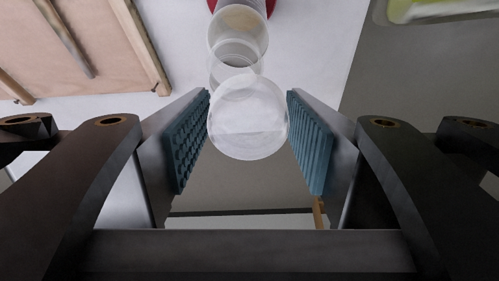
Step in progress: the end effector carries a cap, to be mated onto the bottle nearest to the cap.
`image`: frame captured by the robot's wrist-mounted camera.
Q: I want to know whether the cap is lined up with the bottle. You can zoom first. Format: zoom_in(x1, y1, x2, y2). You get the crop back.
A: zoom_in(190, 10, 340, 160)
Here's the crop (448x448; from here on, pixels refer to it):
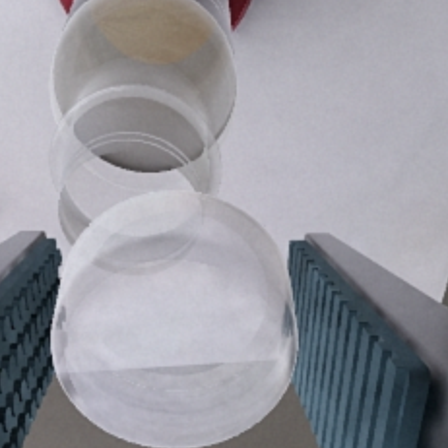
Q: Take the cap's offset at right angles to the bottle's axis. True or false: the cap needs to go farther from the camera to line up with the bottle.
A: True
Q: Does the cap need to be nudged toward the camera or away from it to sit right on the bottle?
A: Away from it
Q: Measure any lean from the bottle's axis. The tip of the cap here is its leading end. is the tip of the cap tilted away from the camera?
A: yes
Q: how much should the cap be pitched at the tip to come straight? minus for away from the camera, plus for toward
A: +14°
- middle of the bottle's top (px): (131, 211)
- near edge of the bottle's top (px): (134, 140)
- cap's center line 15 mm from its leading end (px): (174, 343)
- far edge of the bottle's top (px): (129, 270)
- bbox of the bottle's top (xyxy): [57, 141, 204, 269]
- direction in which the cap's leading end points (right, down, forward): [0.01, -0.59, 0.80]
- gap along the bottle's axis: 33.4 mm
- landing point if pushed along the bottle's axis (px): (178, 200)
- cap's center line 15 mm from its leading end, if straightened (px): (174, 360)
